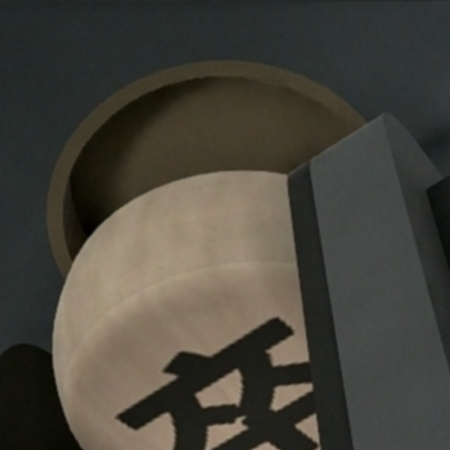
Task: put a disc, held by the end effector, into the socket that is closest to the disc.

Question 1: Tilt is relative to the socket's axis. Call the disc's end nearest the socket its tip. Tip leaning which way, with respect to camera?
Toward the camera.

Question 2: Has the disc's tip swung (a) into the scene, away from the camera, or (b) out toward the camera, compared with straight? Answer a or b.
b

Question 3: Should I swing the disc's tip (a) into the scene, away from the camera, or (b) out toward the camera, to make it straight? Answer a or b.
a

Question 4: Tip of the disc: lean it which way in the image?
Right

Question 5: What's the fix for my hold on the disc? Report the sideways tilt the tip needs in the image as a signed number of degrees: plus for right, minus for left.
3°

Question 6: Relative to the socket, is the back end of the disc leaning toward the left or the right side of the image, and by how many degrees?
Toward the right side, 3 degrees

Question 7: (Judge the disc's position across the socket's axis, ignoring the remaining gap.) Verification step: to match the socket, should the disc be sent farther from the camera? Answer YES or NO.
YES
